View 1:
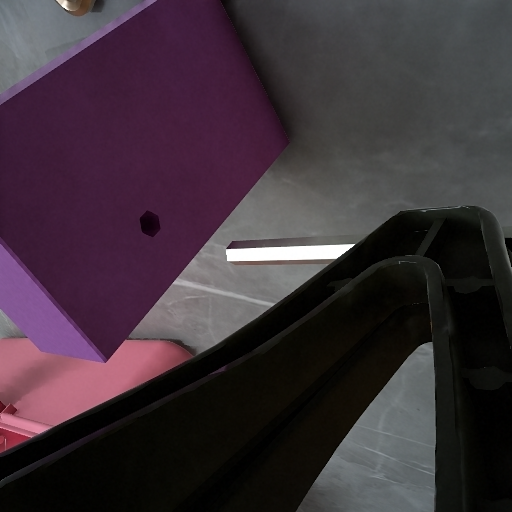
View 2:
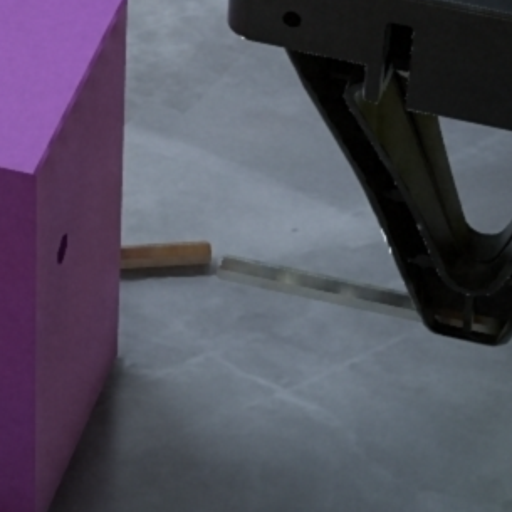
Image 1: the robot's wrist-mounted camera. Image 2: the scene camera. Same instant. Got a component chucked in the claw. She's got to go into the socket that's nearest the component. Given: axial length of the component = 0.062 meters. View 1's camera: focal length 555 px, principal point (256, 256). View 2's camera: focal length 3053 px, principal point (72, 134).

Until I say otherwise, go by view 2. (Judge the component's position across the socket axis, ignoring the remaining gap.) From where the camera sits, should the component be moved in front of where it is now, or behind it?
behind
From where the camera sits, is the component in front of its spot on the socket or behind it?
in front
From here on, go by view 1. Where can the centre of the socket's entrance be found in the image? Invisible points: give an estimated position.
(150, 223)
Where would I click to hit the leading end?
(231, 253)
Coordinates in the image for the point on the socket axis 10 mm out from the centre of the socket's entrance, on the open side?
(179, 220)
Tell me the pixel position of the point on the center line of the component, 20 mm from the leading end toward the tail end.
(322, 251)
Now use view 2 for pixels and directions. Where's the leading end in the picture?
(219, 265)
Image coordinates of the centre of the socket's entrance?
(62, 249)
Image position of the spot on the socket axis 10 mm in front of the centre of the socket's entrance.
(119, 262)
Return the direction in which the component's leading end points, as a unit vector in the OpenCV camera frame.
[-0.95, -0.20, 0.24]
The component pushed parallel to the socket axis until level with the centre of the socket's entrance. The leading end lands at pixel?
(56, 230)
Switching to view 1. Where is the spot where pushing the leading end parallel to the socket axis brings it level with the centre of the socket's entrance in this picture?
(139, 256)
